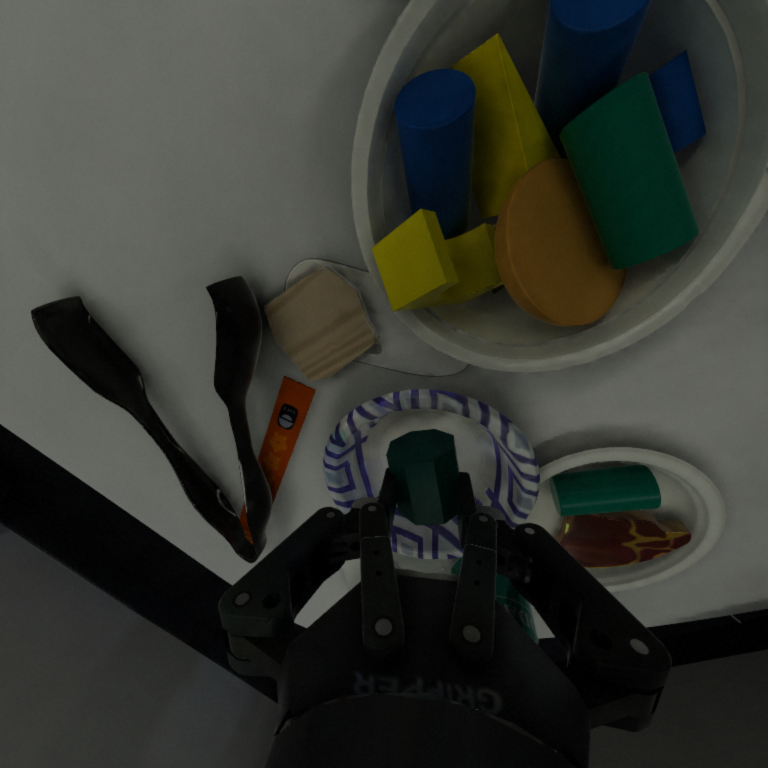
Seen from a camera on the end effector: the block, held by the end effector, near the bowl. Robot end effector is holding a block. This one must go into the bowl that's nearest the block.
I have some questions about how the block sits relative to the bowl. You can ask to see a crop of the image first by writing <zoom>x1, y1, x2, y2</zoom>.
<zoom>230, 210, 680, 660</zoom>
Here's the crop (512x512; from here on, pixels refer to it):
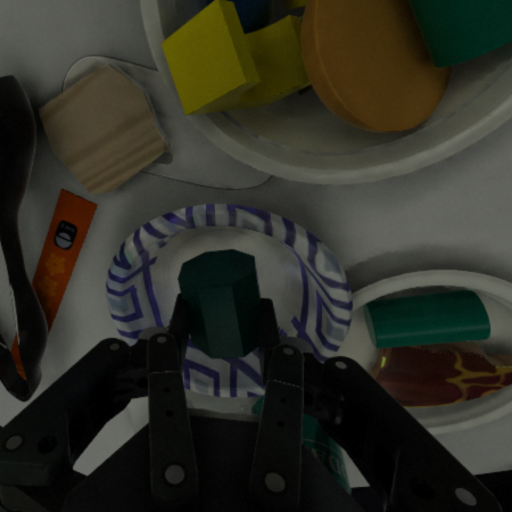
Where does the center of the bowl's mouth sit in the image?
[221, 317]
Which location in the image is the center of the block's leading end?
[224, 282]
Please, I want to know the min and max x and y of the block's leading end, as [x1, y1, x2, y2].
[202, 248, 246, 313]
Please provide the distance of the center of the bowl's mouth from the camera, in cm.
24.4 cm
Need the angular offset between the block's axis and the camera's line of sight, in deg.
30
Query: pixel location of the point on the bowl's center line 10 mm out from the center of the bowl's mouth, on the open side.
[220, 329]
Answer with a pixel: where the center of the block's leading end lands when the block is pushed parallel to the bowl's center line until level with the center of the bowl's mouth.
[225, 275]
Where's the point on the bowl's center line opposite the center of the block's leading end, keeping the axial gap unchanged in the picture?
[221, 324]
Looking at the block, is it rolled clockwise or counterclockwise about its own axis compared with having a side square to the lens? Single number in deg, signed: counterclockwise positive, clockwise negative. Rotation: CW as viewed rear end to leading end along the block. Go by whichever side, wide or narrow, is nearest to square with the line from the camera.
+13
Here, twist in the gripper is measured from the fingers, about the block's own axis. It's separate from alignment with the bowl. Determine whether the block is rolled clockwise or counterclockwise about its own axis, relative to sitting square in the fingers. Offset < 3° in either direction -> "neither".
counterclockwise
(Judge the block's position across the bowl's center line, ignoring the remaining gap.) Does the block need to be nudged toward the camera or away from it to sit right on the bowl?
Away from it
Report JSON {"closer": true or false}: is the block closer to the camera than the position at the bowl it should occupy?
{"closer": true}
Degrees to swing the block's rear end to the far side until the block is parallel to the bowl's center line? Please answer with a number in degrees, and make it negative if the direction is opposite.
+8
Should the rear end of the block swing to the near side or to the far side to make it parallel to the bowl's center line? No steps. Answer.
far side
